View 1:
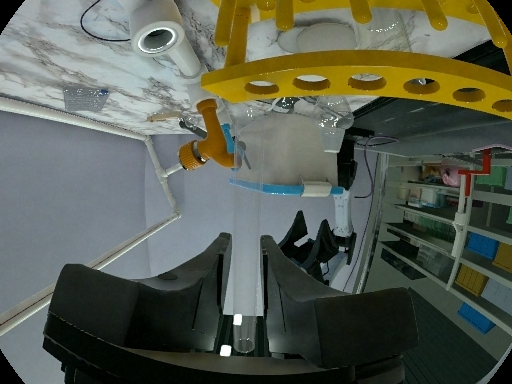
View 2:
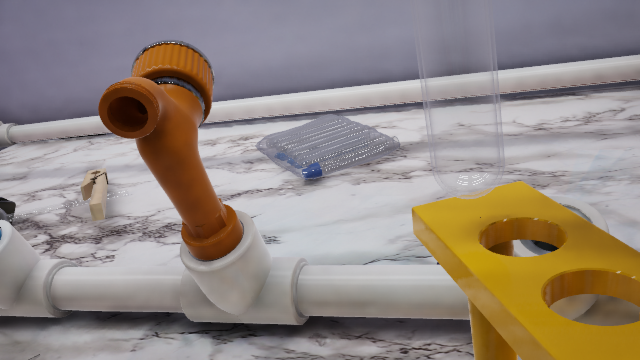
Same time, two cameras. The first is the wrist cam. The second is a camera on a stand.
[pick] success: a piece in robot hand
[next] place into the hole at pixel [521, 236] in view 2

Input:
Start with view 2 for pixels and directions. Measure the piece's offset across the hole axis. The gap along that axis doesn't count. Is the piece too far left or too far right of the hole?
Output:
left

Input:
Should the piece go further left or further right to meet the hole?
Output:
right

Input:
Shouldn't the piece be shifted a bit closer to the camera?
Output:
Yes

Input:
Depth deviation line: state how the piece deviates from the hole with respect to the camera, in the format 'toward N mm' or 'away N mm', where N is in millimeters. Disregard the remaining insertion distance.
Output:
away 7.1 mm

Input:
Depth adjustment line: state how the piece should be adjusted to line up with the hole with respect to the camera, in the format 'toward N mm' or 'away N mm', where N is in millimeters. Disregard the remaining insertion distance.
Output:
toward 7.1 mm
